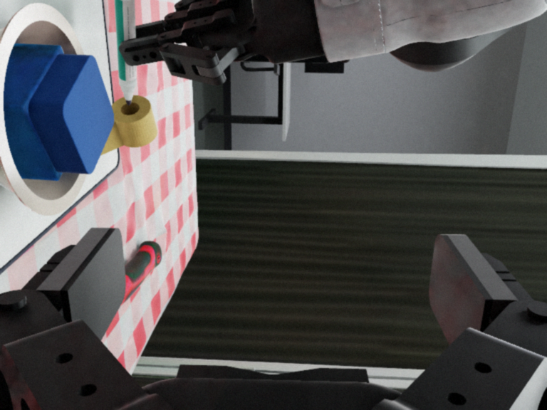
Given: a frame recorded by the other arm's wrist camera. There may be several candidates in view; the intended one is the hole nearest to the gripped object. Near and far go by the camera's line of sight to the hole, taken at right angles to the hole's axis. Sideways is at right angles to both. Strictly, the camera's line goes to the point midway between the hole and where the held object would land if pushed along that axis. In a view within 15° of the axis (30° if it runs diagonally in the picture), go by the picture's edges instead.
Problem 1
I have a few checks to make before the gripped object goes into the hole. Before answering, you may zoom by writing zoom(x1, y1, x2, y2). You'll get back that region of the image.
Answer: zoom(80, 30, 180, 130)
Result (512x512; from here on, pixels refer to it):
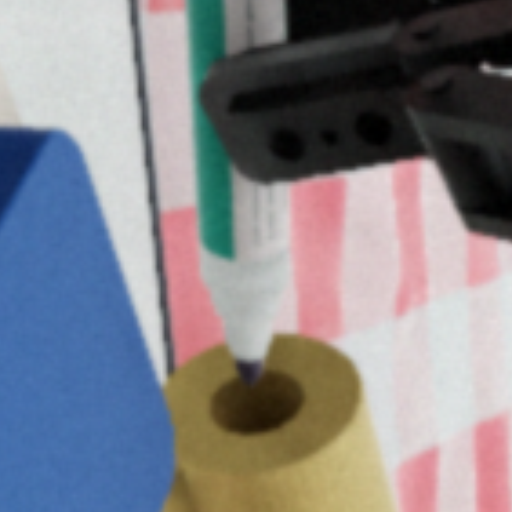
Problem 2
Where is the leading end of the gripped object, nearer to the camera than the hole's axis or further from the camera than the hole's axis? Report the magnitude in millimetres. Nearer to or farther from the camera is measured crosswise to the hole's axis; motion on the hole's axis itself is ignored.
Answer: 0 mm
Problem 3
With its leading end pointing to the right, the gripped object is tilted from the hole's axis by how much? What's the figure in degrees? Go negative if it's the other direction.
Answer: -12
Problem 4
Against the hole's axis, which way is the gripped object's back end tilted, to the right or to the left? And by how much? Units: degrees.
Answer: Right, 12 deg
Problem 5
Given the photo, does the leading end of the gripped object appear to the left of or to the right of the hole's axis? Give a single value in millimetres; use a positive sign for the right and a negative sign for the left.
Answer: 0
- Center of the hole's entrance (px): [256, 402]
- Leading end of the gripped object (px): [249, 384]
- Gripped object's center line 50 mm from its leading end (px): [241, 170]
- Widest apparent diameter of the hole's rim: 96 px
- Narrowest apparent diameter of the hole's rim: 62 px
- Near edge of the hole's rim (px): [266, 432]
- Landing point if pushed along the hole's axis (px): [255, 403]
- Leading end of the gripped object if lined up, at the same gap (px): [250, 383]
